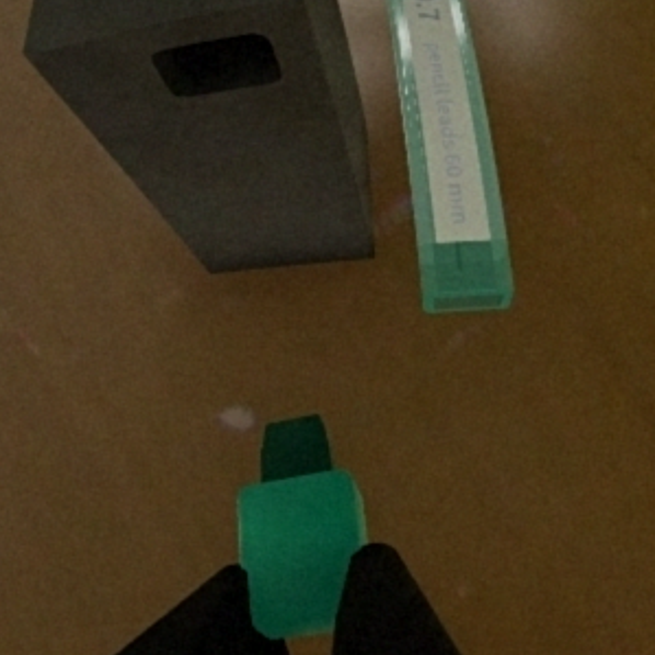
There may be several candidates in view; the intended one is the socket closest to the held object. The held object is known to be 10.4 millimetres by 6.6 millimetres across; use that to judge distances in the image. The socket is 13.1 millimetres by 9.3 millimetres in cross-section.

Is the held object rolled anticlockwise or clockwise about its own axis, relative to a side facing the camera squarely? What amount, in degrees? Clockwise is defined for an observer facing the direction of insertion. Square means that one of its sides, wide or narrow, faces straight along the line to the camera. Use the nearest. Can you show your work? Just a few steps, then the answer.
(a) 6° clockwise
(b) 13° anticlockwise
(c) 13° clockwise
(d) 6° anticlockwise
Across its leading end, its midline runs from (265, 430) to (324, 418)
Square to the camera, that would run from (263, 426) to (325, 421)
So it's rolled about 13° anticlockwise
Answer: b
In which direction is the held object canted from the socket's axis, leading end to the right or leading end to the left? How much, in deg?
left, 2°
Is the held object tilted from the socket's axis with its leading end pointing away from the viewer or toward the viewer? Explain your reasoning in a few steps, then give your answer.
If it were straight, the held object would be seen about 79° from end-on
It's seen about 60° from end-on
Its tail end leans 79 - 60 = 19° toward the viewer, so its leading end points away from the viewer
Answer: away
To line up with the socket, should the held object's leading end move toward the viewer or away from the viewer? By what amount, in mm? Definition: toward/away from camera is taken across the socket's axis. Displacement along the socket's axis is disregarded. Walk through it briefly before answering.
Leading end at (294, 424), socket at (217, 67)
Gap along the axis ≈ 39.6 mm
Pushed straight in, it lands at (288, 76)
Its miss has a component of 9.5 px away from the viewer
Scale that way ≈ 5.36 px/mm
Offset = 9.5 / 5.36 = 1.8 mm
Answer: toward, 1.8 mm
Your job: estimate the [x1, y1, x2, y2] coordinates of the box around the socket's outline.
[146, 31, 285, 99]
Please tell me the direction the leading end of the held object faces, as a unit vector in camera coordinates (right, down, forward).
[-0.07, -0.89, 0.44]
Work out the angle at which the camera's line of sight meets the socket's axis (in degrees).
52°
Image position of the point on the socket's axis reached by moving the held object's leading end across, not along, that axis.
(210, 421)
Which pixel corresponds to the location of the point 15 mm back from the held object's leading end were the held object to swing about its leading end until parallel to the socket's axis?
(297, 585)
